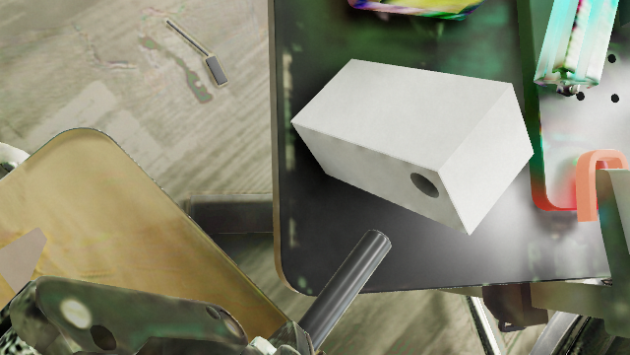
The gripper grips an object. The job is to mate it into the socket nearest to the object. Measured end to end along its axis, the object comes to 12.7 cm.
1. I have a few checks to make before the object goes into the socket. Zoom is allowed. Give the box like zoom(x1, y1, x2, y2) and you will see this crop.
zoom(290, 120, 520, 350)
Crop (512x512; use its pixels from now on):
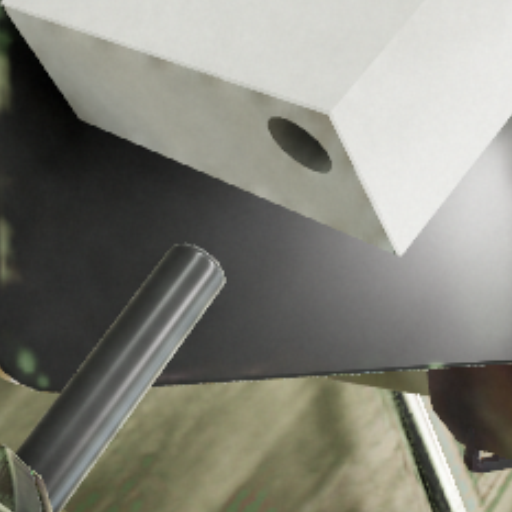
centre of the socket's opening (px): (299, 145)
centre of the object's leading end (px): (201, 259)
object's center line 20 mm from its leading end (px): (133, 352)
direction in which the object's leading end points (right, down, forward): [0.59, -0.70, 0.40]
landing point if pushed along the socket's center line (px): (307, 134)
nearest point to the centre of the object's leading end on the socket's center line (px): (196, 267)
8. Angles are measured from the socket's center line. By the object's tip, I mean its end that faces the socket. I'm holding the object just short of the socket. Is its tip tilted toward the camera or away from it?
Away from the camera.
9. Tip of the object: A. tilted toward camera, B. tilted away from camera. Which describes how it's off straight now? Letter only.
B
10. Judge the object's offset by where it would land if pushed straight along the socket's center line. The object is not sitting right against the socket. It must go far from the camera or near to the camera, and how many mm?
Far from the camera, by 6.2 mm.
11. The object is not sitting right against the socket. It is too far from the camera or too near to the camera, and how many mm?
Too near to the camera, by 6.2 mm.
